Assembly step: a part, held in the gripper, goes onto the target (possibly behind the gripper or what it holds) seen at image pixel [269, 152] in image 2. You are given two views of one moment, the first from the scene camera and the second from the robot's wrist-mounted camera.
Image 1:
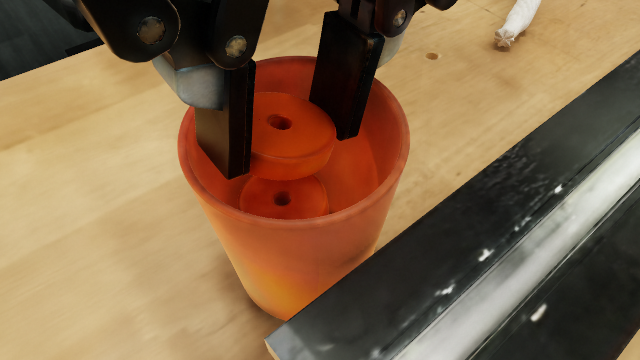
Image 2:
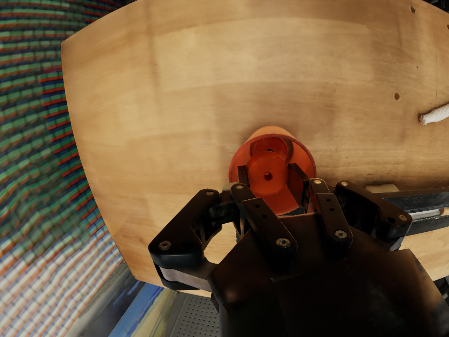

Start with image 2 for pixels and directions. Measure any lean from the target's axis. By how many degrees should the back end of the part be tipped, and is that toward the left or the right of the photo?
12.2°, toward the left.
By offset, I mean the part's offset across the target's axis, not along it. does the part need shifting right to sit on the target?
yes
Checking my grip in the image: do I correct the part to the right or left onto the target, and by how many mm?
Right, 3.1 mm
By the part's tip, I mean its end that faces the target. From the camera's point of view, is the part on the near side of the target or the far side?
The far side.
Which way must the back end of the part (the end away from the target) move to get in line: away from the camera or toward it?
Away from the camera
